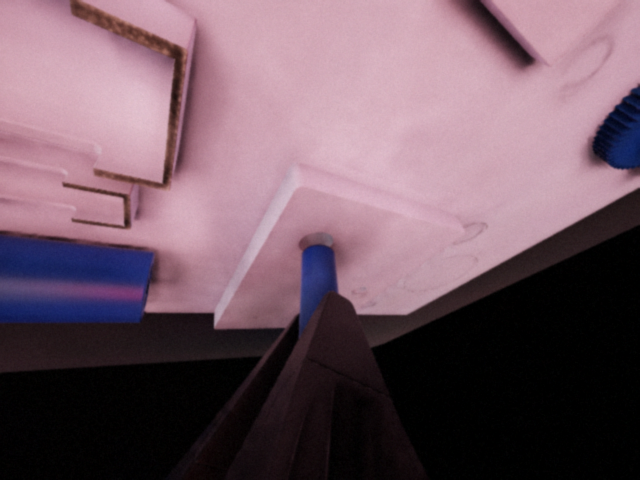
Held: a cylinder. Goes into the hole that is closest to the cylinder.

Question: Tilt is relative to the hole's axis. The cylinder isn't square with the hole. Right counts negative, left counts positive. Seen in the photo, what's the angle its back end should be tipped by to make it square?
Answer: -8°

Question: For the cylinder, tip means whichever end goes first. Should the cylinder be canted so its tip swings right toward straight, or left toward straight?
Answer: Left

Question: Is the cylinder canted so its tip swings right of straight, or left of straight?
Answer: Right

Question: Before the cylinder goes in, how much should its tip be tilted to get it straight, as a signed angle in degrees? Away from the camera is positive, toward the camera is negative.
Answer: -11°

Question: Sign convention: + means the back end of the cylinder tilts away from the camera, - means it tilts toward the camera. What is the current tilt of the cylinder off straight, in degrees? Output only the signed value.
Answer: -11
